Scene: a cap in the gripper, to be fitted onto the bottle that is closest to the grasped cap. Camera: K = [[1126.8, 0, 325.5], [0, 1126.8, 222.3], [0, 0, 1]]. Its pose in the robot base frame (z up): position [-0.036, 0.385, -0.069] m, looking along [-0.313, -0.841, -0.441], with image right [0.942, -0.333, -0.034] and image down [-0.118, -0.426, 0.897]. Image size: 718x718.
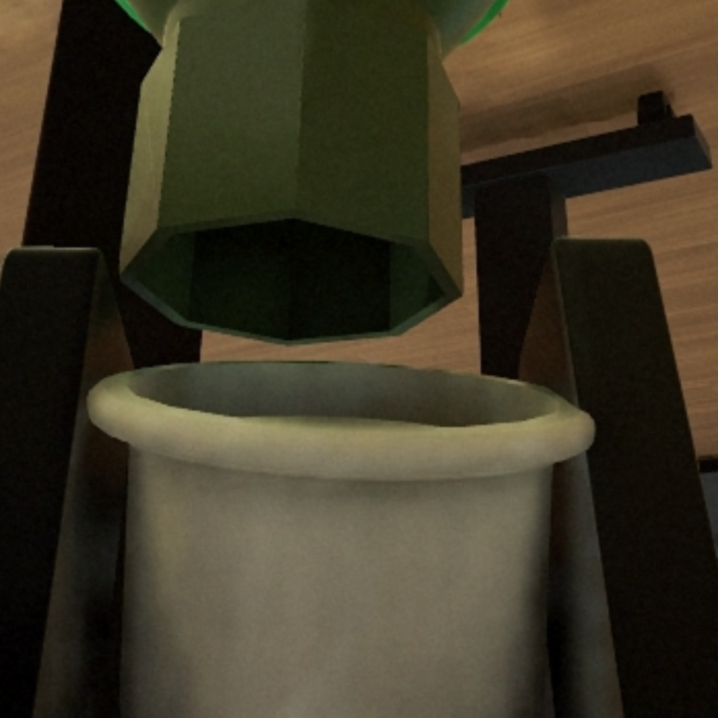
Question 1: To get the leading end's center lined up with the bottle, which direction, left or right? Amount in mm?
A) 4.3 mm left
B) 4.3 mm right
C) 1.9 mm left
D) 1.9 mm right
A

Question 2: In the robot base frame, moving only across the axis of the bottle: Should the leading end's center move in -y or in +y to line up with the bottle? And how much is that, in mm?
-y, 8.2 mm

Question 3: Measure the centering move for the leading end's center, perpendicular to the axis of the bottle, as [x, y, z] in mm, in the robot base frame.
[-7.8, -8.2, 0.0]

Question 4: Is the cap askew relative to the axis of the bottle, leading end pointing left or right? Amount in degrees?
0°

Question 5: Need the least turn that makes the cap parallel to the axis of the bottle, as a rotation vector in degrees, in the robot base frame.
[-24, 9, 0]

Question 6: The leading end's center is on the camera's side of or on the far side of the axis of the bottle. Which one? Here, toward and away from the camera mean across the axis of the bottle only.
Camera's side

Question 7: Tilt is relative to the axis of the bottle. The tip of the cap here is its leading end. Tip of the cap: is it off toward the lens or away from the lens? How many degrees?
Toward the lens, 26°

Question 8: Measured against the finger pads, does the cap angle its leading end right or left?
Right

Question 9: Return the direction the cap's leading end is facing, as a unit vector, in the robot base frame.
[0.16, 0.41, -0.90]
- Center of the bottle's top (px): [291, 287]
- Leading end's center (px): [342, 389]
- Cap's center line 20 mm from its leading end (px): [330, 667]
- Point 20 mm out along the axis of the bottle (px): [279, 525]
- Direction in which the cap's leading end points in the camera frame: [0.04, -1.00, 0.01]
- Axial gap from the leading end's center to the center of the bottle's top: 12.2 mm
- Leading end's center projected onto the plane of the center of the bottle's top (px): [347, 236]
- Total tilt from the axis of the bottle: 26°
